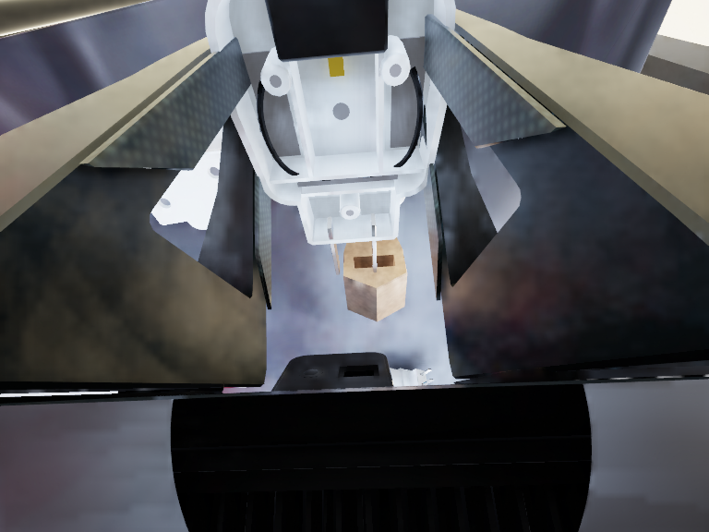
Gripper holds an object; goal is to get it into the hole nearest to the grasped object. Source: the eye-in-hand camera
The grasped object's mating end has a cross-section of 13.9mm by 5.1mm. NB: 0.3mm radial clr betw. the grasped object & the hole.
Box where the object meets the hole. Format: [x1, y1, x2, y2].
[220, 80, 470, 330]
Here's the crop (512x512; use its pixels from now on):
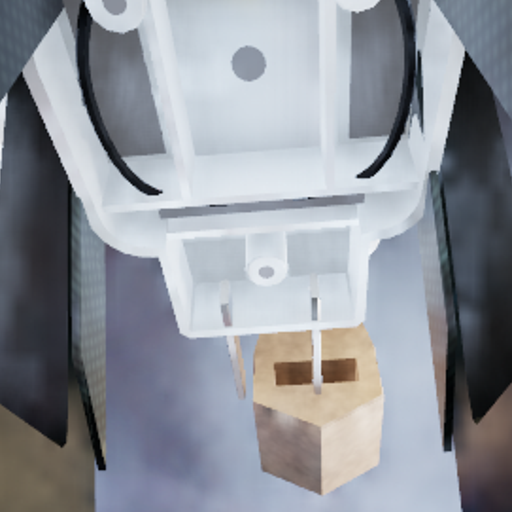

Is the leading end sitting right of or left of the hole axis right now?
left

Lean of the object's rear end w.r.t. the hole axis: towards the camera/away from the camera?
towards

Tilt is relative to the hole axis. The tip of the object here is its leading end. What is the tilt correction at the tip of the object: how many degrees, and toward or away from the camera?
7° toward the camera

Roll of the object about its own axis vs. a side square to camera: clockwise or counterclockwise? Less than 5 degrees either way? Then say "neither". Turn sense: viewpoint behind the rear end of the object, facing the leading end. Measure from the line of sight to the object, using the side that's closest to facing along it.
neither

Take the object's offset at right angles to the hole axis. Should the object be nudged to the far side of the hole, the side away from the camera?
Yes

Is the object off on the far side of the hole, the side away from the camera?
No
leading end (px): [279, 386]
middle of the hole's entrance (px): [315, 371]
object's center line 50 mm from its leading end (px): [248, 94]
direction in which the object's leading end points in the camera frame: [0.07, 0.61, 0.79]
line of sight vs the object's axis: 38 degrees

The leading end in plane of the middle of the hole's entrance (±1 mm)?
yes
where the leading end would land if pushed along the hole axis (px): [279, 390]
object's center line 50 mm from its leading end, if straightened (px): [252, 70]
